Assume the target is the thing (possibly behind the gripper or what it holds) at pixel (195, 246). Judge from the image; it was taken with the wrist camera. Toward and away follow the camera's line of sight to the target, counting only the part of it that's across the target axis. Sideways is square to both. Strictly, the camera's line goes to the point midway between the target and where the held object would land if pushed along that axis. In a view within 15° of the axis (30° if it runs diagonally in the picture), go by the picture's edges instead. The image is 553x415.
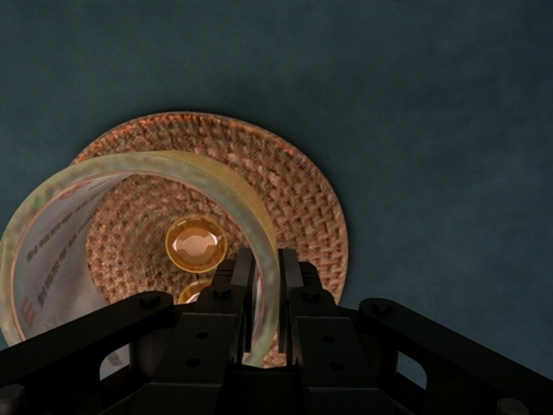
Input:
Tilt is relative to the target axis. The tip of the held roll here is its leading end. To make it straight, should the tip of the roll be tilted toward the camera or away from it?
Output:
The tip should be tilted 4.7° toward the camera.

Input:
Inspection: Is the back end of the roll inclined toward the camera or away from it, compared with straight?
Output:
The back end is inclined 4.7° toward the camera.

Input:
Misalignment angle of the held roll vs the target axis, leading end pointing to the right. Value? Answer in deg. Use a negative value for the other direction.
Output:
+3.7

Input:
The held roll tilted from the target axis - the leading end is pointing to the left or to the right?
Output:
Right

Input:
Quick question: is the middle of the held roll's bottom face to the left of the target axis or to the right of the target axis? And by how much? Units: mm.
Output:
7 mm left

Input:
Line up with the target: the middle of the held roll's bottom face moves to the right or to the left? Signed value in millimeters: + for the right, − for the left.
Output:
+7

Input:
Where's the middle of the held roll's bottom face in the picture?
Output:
(175, 253)

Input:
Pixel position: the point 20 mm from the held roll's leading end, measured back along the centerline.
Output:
(163, 266)

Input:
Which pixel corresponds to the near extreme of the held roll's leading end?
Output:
(219, 161)

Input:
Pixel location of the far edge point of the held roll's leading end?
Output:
(133, 339)

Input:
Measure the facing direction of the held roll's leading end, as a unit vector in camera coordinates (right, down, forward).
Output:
[-0.02, -0.15, 0.99]

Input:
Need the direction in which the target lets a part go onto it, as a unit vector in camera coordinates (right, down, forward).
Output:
[-0.04, -0.25, 0.97]

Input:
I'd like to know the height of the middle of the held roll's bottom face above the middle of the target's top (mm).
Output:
19

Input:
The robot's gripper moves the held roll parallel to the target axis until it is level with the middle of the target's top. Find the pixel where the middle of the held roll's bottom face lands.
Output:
(182, 239)

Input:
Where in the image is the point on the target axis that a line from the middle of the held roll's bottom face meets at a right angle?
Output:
(189, 261)
